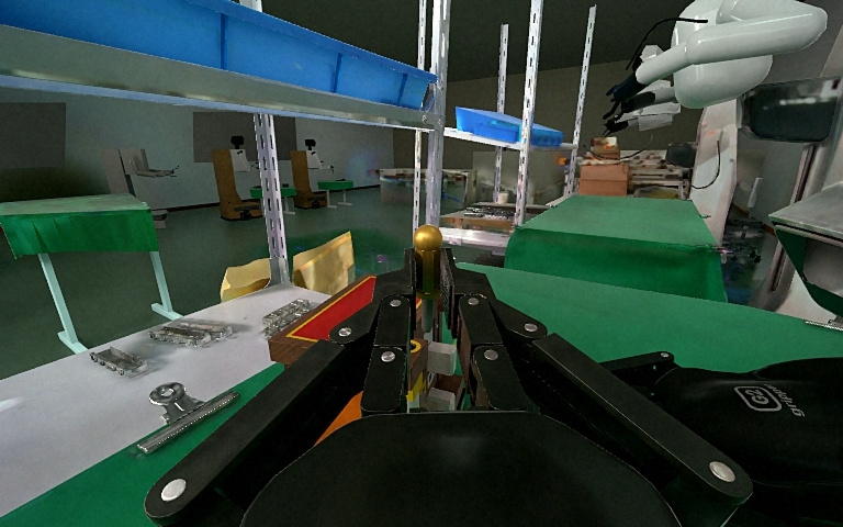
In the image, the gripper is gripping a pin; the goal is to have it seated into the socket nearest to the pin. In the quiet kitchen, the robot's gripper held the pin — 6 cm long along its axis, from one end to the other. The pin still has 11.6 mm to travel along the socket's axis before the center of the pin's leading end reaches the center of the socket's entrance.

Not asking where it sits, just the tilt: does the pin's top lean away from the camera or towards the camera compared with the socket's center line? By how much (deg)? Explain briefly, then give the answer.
If it were straight, the pin would be seen about 61° from end-on
It's seen about 52° from end-on
Its top leans 61 - 52 = 9° towards the camera, so its bottom points away from the camera
Final answer: towards, 9 deg

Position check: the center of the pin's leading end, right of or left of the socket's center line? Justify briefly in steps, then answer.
Bottom at x=426, y=330, socket at x=409, y=346
Gap along the axis ≈ 11.6 mm
Pushed straight in, it lands at x=426, y=349
Its miss has a component of 17.8 px right
Scale that way ≈ 1.82 px/mm
Offset = 17.8 / 1.82 = 9.8 mm
Final answer: right

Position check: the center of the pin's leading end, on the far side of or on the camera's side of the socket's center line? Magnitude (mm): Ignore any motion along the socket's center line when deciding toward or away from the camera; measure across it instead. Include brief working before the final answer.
Bottom at x=426, y=330, socket at x=409, y=346
Gap along the axis ≈ 11.6 mm
Pushed straight in, it lands at x=426, y=349
Its miss has a component of 3.6 px towards the camera
Scale that way ≈ 0.98 px/mm
Offset = 3.6 / 0.98 = 3.7 mm
Final answer: camera's side, 3.7 mm
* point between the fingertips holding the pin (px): x=427, y=264
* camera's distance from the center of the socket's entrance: 19.5 cm
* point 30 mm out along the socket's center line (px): x=408, y=296
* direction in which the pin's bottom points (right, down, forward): [0.00, 0.89, 0.45]
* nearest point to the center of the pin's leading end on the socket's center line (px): x=408, y=327
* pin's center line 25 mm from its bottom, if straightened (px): x=427, y=287
